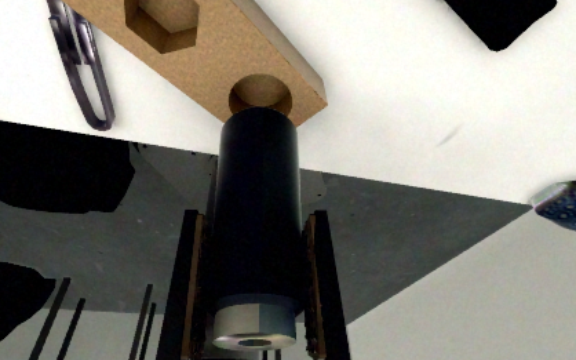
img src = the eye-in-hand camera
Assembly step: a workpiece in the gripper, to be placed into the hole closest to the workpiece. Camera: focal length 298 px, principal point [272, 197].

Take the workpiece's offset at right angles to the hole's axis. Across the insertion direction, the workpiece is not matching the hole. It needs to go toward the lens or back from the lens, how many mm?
Back from the lens, 13.8 mm.
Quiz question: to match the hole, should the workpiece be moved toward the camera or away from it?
Away from it
